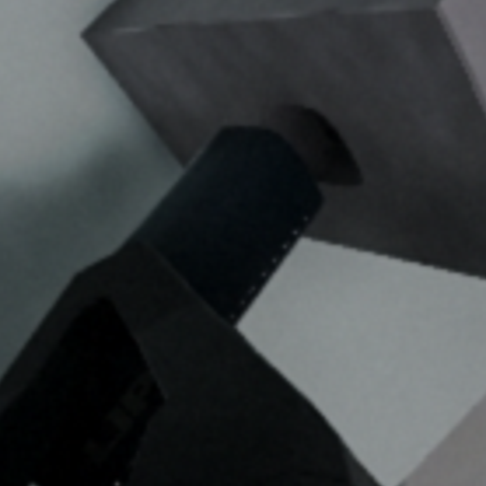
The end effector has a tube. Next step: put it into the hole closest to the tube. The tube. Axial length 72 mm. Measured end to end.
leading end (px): (273, 167)
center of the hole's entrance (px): (313, 145)
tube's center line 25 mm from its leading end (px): (196, 266)
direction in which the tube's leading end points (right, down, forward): [0.60, -0.72, 0.35]
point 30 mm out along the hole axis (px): (222, 258)

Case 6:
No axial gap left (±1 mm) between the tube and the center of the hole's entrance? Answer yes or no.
no
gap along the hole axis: 11.1 mm
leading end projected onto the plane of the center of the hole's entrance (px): (305, 126)

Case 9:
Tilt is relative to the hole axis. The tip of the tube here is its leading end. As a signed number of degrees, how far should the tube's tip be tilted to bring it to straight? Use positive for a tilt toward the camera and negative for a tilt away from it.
+4°

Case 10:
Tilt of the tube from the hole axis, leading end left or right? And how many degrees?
2° left

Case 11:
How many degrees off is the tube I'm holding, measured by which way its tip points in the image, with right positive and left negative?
-2°

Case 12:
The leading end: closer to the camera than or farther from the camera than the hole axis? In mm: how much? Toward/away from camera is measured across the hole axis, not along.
4.3 mm closer

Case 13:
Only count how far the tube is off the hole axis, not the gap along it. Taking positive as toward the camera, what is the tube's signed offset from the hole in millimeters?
+4.3 mm
